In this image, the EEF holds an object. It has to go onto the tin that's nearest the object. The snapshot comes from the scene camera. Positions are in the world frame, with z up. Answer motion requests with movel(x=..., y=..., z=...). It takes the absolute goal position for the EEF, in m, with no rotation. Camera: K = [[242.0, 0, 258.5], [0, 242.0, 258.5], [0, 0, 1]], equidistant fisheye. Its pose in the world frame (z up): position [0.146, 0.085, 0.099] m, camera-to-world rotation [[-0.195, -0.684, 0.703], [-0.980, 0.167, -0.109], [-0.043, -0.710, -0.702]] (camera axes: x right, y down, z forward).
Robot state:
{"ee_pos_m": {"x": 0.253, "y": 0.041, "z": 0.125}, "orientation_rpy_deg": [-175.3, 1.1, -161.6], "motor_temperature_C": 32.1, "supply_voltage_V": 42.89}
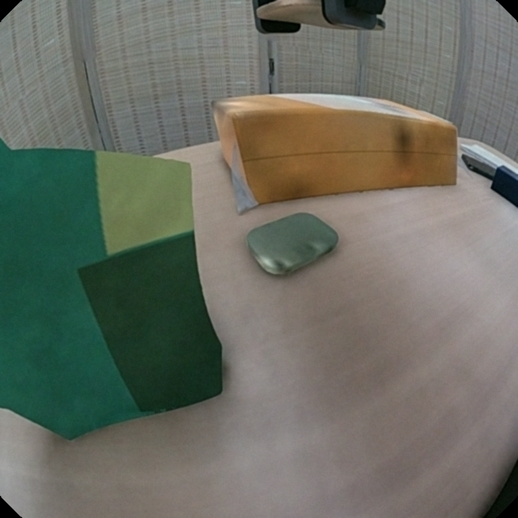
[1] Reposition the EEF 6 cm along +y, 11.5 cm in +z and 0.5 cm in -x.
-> movel(x=0.248, y=0.101, z=0.240)

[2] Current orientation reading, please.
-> [-175.3, 1.1, -161.6]

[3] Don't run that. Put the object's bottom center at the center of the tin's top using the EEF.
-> movel(x=0.251, y=0.054, z=0.006)
